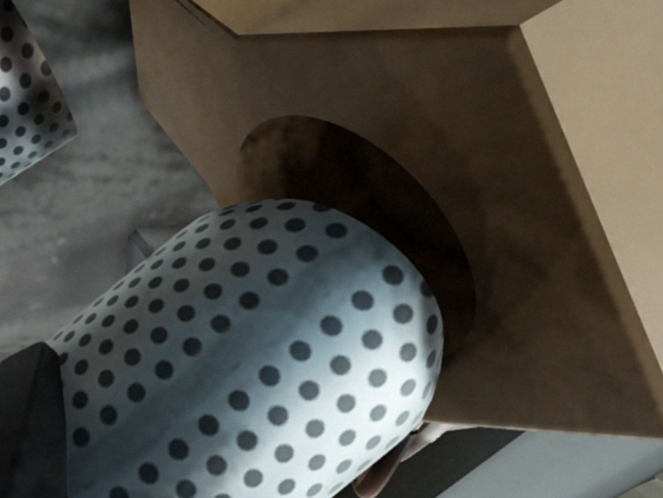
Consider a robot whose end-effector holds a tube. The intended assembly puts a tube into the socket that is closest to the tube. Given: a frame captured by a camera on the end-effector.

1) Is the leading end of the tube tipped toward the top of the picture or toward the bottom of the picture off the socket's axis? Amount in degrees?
up, 10 degrees

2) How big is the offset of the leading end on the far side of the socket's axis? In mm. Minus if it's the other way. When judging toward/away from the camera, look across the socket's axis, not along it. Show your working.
Leading end at (322, 279), socket at (320, 241)
Gap along the axis ≈ 4.9 mm
Pushed straight in, it lands at (344, 267)
Its miss has a component of 2.2 px nearer to the camera
Scale that way ≈ 2.85 px/mm
Offset = 2.2 / 2.85 = 0.8 mm
Final answer: -0.8

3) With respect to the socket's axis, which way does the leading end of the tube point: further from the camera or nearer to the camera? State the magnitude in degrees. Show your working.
If it were straight, the tube would be seen about 64° from end-on
It's seen about 69° from end-on
Its back end leans 69 - 64 = 5° further from the camera, so its leading end points nearer to the camera
Final answer: nearer, 5 degrees
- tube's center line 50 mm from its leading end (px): (126, 438)
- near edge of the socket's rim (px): (414, 177)
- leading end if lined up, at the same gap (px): (298, 252)
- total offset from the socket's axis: 6.7 mm
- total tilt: 11 degrees
